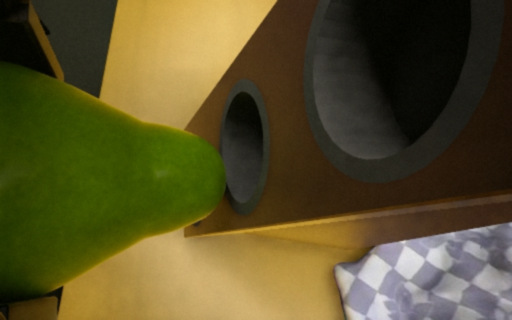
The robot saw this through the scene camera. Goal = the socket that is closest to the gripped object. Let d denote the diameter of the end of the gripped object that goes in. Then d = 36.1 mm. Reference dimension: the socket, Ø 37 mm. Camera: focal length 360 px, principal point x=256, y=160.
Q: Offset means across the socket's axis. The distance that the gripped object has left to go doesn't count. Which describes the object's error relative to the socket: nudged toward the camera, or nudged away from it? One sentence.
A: It's nudged away from the camera.
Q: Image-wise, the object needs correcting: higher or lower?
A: Higher
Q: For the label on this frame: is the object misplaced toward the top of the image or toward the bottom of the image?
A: Bottom
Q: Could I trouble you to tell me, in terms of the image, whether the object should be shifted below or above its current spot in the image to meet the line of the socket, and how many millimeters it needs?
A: Above, 10.2 mm
